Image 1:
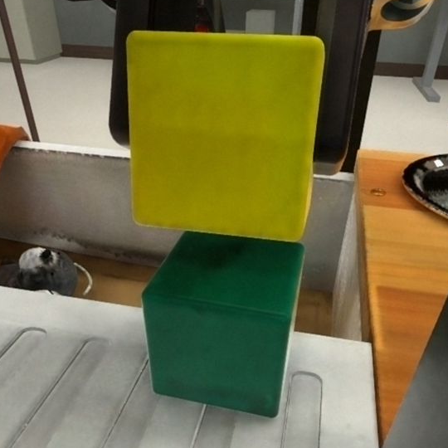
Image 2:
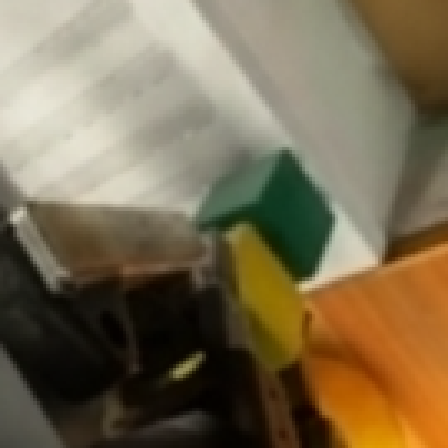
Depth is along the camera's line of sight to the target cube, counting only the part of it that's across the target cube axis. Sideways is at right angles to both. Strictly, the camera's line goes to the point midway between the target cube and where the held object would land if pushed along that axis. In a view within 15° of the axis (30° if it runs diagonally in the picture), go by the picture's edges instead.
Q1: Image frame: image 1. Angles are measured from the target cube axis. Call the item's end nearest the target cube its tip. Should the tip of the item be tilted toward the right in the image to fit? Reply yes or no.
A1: yes
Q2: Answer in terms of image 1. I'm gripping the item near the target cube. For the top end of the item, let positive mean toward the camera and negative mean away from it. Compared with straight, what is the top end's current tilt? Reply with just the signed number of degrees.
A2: -15.0
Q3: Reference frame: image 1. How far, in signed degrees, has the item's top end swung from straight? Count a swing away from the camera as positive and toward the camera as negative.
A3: +15.0°
